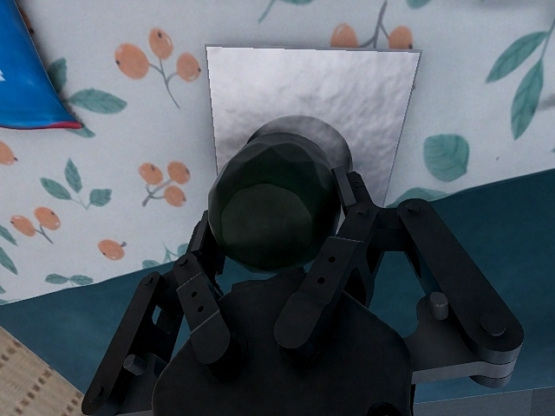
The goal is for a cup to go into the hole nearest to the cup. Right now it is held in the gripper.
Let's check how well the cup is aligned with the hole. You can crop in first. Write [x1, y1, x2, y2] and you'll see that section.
[170, 40, 460, 330]
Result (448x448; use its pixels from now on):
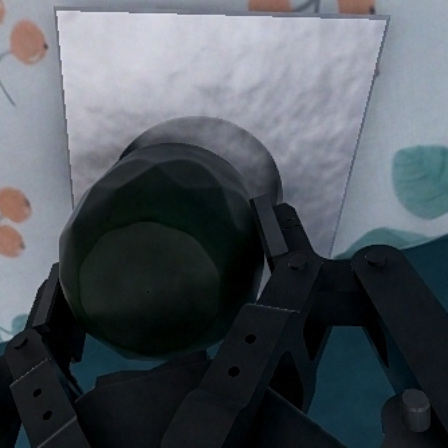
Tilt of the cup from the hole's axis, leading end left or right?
right
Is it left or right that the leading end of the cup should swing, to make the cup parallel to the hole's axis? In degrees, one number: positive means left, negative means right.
4
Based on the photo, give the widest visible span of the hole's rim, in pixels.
174 px
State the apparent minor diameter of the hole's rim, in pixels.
161 px
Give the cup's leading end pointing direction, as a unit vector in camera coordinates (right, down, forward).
[0.12, -0.34, 0.93]
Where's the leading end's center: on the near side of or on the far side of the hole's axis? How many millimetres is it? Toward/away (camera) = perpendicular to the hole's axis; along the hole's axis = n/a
far side, 8.7 mm
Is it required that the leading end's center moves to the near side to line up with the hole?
yes
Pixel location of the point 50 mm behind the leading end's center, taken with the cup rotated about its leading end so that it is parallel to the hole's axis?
(167, 292)
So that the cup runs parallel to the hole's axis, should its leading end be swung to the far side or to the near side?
near side
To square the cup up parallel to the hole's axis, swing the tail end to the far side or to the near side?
far side
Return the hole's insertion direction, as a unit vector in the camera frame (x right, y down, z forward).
[0.05, -0.49, 0.87]
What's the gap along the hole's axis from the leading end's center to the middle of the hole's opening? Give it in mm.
9.5 mm
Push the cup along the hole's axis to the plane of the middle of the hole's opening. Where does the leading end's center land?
(172, 222)
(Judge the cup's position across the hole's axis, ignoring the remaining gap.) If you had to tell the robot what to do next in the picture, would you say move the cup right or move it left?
I'd say move it right.
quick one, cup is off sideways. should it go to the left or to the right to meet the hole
to the right
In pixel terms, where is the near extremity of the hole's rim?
(197, 115)
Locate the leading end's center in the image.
(172, 230)
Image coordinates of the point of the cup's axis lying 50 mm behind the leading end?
(156, 270)
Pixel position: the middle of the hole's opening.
(194, 205)
